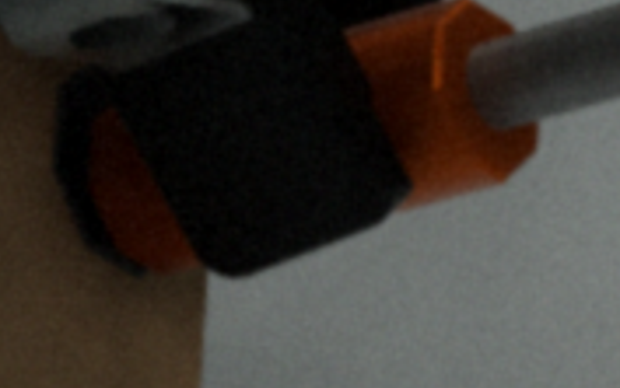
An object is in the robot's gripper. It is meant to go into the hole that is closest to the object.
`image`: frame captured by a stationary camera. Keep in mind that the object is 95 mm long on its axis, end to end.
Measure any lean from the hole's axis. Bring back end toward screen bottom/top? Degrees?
Toward screen bottom, 1.8°
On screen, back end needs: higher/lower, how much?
Lower, 1.8°
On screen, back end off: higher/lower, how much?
Higher, 1.8°
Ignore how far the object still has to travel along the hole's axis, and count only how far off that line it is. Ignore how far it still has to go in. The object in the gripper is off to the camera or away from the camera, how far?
To the camera, 1.1 mm.
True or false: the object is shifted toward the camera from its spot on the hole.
True
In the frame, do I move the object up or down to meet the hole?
up
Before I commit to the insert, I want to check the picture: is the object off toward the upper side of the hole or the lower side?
It's off toward the lower side in the picture.
